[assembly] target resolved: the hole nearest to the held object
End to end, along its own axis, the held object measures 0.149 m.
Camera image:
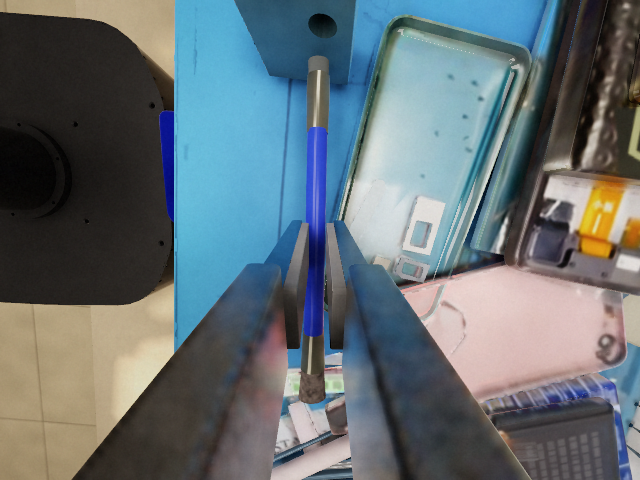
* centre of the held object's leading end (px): (318, 61)
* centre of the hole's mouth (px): (322, 26)
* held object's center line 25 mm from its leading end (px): (317, 126)
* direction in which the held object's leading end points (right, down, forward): [0.02, -0.99, -0.10]
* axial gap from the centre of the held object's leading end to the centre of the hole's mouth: 7 mm
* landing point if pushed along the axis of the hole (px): (321, 41)
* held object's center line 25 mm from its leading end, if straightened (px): (309, 126)
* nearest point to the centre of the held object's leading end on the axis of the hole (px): (319, 48)
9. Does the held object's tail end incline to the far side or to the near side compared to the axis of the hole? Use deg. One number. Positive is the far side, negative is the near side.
-3
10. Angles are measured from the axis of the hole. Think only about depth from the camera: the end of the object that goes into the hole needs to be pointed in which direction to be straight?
Toward the camera
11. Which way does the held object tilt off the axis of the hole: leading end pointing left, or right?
left
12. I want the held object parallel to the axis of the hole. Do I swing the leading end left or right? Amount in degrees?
7° right
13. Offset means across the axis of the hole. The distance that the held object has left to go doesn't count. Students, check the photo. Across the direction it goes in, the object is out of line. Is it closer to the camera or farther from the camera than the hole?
Farther
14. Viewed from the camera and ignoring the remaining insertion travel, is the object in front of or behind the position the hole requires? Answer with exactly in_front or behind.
behind
